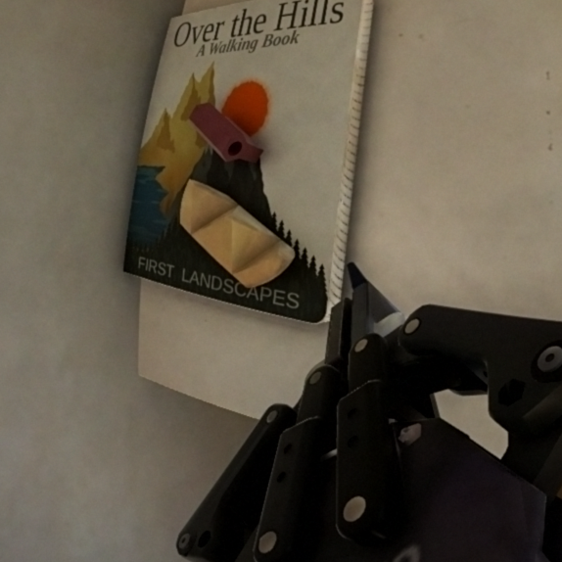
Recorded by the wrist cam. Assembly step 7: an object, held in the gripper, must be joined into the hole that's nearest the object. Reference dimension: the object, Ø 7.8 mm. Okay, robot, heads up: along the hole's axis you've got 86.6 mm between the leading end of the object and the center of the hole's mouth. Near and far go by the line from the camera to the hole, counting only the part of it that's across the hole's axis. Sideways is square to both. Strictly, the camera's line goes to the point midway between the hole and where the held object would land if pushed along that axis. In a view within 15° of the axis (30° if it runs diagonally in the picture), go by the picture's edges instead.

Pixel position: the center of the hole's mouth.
(235, 148)
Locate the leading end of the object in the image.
(350, 263)
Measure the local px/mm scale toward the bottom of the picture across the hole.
2.0
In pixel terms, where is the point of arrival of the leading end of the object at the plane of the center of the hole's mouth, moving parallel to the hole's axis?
(232, 151)
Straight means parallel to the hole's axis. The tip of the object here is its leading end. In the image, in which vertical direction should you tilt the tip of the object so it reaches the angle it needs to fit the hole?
Down
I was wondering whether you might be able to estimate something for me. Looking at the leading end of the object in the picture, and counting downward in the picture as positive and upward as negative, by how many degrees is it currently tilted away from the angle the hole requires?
-19°
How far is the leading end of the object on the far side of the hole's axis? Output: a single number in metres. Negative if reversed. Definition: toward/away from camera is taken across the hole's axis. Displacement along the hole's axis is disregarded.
-0.0001
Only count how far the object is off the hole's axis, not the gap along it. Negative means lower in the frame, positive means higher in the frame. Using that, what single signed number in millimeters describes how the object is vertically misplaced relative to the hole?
-2.0 mm
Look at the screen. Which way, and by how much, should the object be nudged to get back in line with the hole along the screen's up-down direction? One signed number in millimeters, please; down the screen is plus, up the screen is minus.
-2.0 mm
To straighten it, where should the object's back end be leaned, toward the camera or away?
It should be leaned away from the camera.
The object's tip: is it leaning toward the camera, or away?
away
